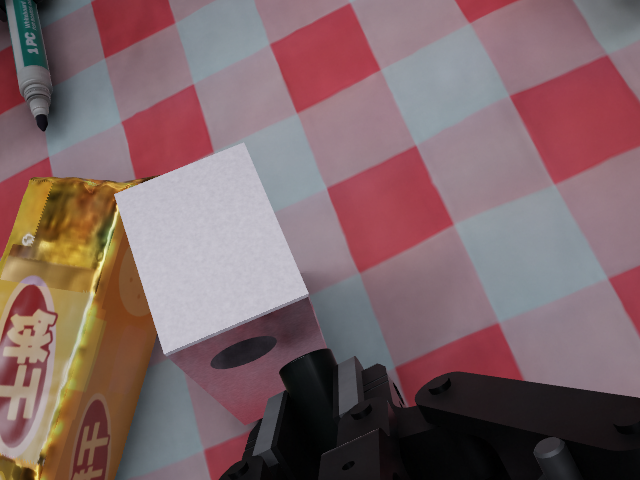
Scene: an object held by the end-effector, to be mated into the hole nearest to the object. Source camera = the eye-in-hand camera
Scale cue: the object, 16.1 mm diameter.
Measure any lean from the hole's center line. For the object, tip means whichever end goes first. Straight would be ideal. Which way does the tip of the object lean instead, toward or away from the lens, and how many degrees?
Toward the lens, 4°

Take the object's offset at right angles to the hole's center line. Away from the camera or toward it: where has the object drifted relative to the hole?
Away from it

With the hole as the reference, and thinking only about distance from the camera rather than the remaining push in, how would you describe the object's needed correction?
Closer to the camera

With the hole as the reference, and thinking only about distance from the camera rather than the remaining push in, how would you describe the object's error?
Further from the camera than the target

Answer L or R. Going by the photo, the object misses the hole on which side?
R
